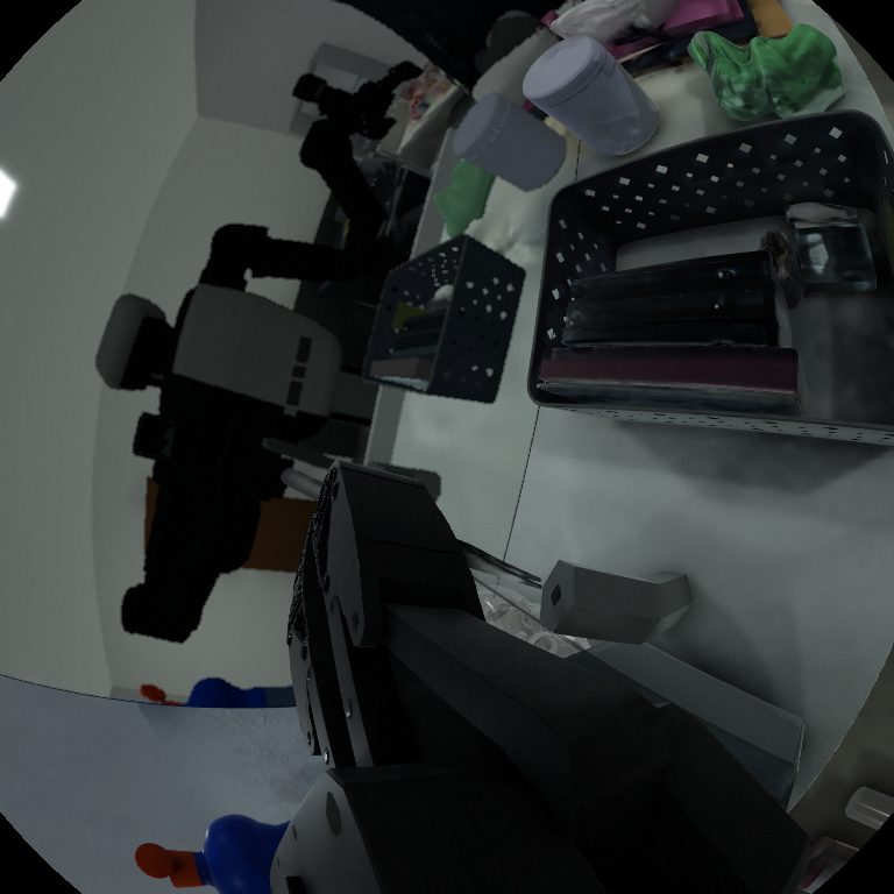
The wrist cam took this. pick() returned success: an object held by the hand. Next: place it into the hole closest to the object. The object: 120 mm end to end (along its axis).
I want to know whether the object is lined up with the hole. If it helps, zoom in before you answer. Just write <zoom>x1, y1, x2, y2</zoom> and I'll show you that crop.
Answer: <zoom>460, 540, 580, 660</zoom>
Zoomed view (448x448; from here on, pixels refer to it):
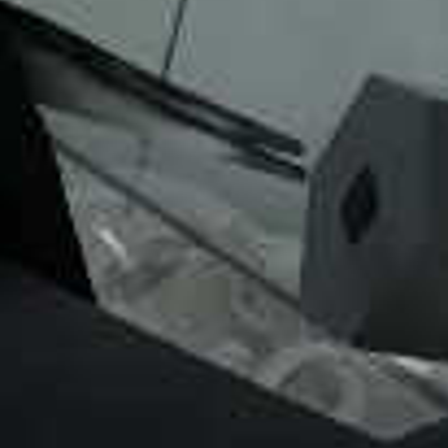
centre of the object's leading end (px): [303, 163]
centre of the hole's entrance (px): [359, 205]
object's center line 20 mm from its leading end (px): [151, 106]
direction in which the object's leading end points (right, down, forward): [0.91, 0.40, 0.05]
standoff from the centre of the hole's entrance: 7.5 mm
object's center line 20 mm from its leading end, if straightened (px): [145, 126]
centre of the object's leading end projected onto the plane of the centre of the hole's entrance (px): [359, 175]
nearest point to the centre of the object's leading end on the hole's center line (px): [303, 194]
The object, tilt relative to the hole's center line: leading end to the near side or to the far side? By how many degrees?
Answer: 0.0°
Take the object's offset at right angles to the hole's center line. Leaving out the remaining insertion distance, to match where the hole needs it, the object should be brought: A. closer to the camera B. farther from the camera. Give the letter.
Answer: A
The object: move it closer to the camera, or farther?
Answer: Closer
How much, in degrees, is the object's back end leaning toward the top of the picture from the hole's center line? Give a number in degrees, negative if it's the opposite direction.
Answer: 6.9
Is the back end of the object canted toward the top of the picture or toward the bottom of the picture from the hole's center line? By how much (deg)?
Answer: 6.9° up
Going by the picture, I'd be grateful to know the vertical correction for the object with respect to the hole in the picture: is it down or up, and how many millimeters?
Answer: Down, 3.6 mm
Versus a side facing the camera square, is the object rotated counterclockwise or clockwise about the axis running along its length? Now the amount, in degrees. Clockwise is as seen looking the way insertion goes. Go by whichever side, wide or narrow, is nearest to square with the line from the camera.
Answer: Unclear from this view: probably between 60.0° clockwise and 23.0° clockwise. I'd look again from closer, or from another side.
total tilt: 6.9°
